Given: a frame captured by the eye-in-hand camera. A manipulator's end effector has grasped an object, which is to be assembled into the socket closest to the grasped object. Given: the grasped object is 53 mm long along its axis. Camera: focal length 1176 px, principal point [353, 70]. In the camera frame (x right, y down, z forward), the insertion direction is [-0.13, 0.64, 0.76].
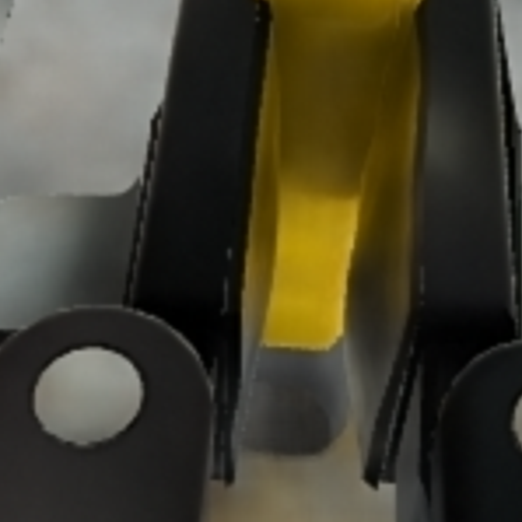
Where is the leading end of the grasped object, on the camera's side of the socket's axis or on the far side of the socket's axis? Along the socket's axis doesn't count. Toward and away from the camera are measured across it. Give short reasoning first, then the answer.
Leading end at [295, 297], socket at [281, 383]
Gap along the axis ≈ 8.6 mm
Pushed straight in, it lands at [287, 336]
Its miss has a component of 47.5 px away from the camera
Scale that way ≈ 8.51 px/mm
Offset = 47.5 / 8.51 = 5.6 mm
=> Far side
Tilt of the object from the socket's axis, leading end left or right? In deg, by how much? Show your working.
Leading end at [295, 297]
30 mm back along its center line: [319, 125]
If it were straight, that would be at [328, 124]
The difference has a component of 9.5 px left
At about 11.76 px/mm, that's 9.5 / 11.76 = 0.8 mm
Its tail end leans asin(0.8 / 30) = 2° that way, so its leading end points right
=> Right, 2°
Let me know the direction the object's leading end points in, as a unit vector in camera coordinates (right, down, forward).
[-0.11, 0.64, 0.76]
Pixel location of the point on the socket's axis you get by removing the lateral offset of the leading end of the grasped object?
[288, 346]
